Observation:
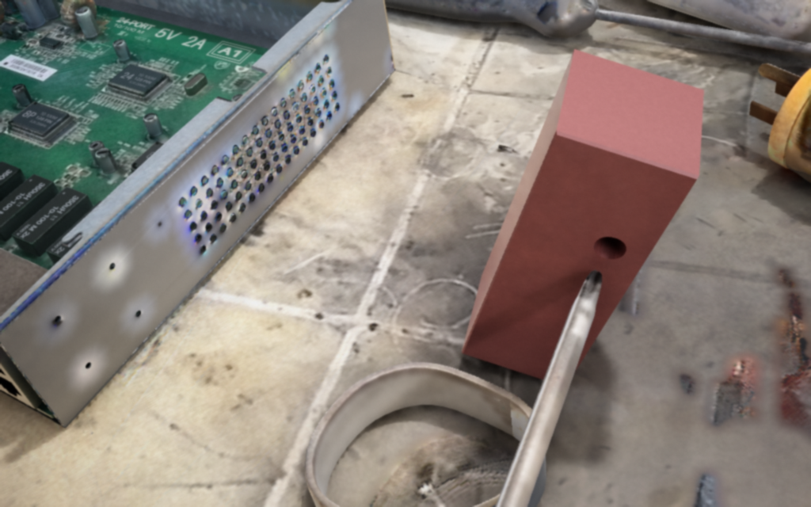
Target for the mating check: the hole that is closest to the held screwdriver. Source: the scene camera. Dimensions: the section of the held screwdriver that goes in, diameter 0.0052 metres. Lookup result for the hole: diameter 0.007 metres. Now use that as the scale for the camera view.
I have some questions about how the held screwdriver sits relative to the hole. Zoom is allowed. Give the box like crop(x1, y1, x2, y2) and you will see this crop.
crop(530, 170, 710, 350)
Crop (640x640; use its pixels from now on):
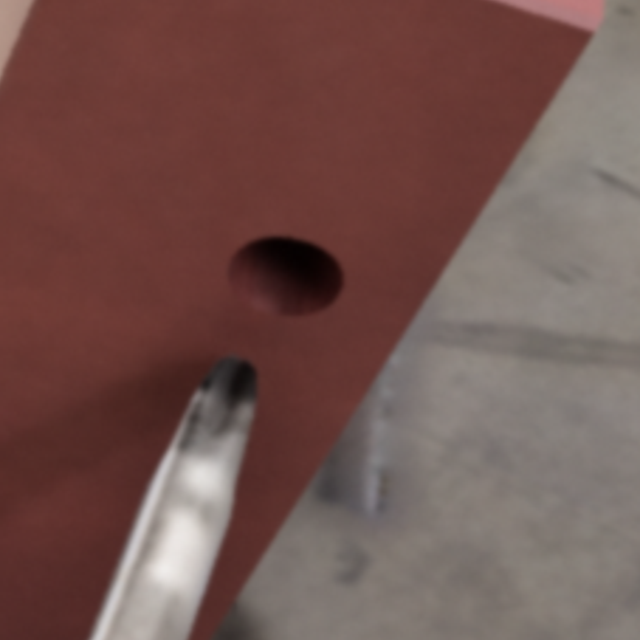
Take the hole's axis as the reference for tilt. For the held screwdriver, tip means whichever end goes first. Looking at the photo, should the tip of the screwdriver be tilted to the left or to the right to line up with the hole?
To the left.
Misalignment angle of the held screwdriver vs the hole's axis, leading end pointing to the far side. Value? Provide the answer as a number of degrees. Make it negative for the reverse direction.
+4
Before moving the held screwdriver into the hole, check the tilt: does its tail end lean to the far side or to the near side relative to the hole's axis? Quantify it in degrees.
Near side, 4 degrees
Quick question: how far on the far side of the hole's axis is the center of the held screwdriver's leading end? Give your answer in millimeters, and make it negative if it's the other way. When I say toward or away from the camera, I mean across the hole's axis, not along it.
+7.1
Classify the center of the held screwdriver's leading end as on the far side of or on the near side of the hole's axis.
Far side
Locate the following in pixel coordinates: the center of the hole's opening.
[284, 276]
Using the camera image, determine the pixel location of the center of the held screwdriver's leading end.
[240, 361]
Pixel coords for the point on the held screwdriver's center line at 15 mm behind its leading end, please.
[178, 526]
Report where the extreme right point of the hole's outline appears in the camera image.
[344, 285]
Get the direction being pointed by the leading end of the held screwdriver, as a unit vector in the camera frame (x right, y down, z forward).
[0.39, -0.65, 0.65]
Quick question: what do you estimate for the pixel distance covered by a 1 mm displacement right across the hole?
16.6
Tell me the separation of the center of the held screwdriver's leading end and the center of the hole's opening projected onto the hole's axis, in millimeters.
1.1 mm
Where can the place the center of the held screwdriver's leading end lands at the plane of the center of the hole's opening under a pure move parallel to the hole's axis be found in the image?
[242, 348]
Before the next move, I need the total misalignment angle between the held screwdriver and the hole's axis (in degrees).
9 degrees
